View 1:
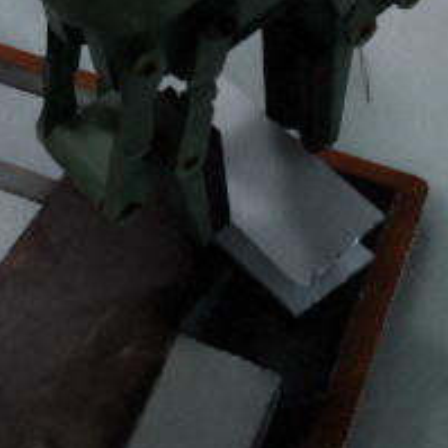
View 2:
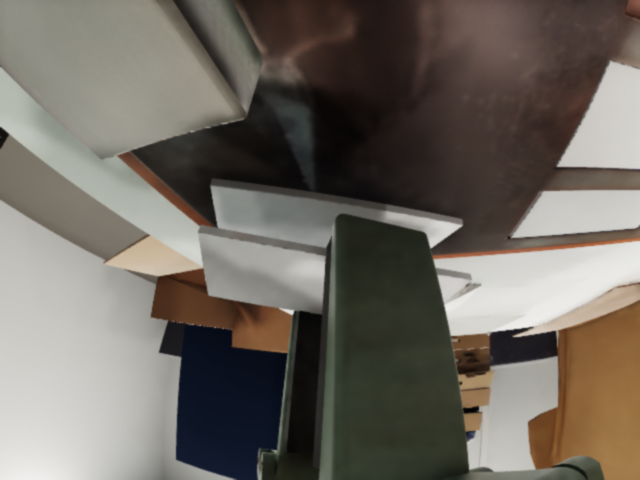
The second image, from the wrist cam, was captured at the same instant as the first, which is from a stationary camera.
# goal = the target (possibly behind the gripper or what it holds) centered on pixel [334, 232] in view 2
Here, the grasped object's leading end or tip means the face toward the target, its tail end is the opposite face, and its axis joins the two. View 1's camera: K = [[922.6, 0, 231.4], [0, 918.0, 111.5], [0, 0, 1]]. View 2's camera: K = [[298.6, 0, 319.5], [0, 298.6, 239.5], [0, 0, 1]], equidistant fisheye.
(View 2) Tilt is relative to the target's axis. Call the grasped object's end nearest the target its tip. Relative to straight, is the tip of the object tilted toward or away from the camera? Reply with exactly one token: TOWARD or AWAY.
AWAY
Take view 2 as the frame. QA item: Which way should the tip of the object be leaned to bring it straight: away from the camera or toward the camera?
The tip should be leaned 13° toward the camera.
